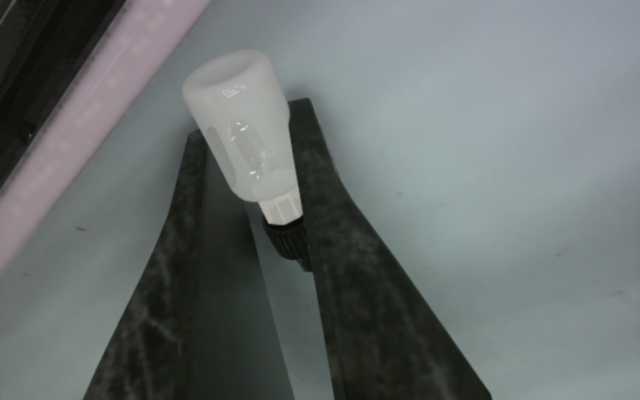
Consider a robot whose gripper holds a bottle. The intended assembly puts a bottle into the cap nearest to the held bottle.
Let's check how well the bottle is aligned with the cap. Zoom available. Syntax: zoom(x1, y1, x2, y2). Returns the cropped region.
zoom(120, 70, 400, 350)
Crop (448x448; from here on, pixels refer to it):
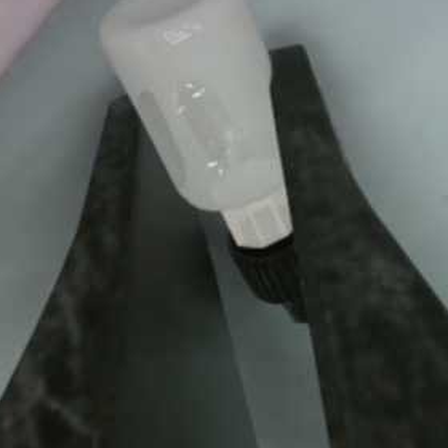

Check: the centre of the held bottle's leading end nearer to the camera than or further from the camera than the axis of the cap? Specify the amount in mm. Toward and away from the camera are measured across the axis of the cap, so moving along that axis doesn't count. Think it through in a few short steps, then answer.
Leading end at [265, 223], cap at [268, 228]
Gap along the axis ≈ 6.6 mm
Pushed straight in, it lands at [278, 250]
Its miss has a component of 23.5 px nearer to the camera
Scale that way ≈ 3.74 px/mm
Offset = 23.5 / 3.74 = 6.3 mm
=> 6.3 mm nearer

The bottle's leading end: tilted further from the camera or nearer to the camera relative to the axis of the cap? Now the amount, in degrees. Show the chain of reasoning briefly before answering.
Leading end at [265, 223]
30 mm back along its center line: [195, 68]
If it were straight, that would be at [195, 74]
The difference has a component of 6.2 px further from the camera
At about 3.31 px/mm, that's 6.2 / 3.31 = 1.9 mm
Its tail end leans asin(1.9 / 30) = 4° that way, so its leading end points nearer to the camera
=> 4 degrees nearer

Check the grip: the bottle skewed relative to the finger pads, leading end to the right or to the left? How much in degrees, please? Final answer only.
0 degrees
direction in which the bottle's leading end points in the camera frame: [0.29, 0.75, 0.59]
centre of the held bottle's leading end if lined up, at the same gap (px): [255, 202]
